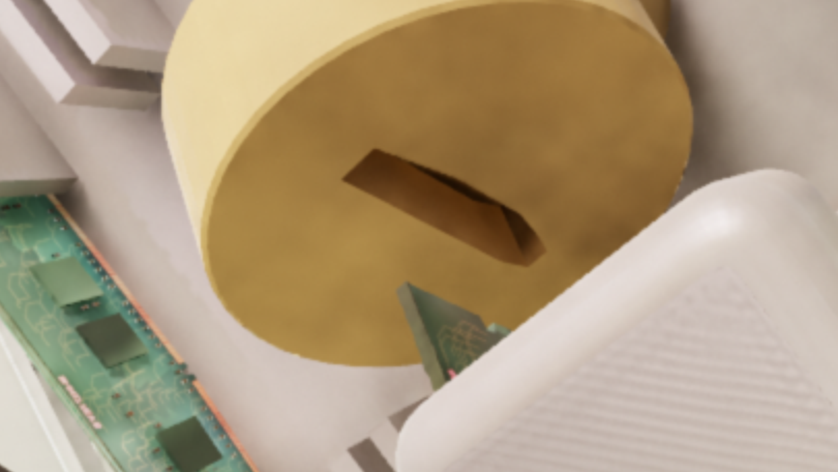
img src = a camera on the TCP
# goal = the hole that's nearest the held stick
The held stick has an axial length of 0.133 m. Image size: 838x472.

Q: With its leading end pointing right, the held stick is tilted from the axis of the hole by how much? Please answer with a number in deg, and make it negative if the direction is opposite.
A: -0.1
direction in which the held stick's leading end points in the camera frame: [-0.36, -0.81, 0.47]
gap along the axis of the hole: 17.4 mm
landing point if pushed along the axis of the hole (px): (439, 220)
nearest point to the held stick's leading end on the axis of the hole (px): (505, 313)
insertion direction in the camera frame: [-0.35, -0.80, 0.48]
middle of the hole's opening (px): (460, 211)
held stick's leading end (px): (483, 323)
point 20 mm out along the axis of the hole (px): (512, 330)
